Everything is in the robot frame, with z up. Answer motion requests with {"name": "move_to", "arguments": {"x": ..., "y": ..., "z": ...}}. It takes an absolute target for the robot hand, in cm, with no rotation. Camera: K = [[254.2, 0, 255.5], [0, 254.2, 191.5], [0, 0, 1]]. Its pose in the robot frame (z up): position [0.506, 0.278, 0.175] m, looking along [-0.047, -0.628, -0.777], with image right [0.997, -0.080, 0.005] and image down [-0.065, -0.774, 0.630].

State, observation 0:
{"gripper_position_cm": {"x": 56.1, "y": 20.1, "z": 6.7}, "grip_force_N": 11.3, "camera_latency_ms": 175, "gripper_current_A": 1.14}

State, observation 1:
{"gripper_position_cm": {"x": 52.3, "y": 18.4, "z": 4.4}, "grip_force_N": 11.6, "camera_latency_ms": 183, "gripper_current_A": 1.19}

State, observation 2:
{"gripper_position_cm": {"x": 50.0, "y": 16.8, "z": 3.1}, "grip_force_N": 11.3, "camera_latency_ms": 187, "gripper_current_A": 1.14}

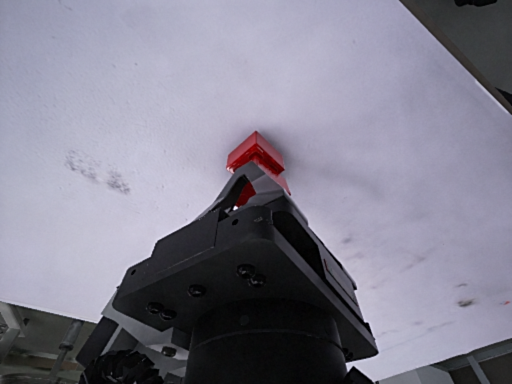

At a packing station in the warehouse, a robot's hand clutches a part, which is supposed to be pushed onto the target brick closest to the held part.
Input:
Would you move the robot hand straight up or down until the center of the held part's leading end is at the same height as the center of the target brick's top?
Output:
{"name": "move_to", "arguments": {"x": 50.0, "y": 16.8, "z": 2.6}}
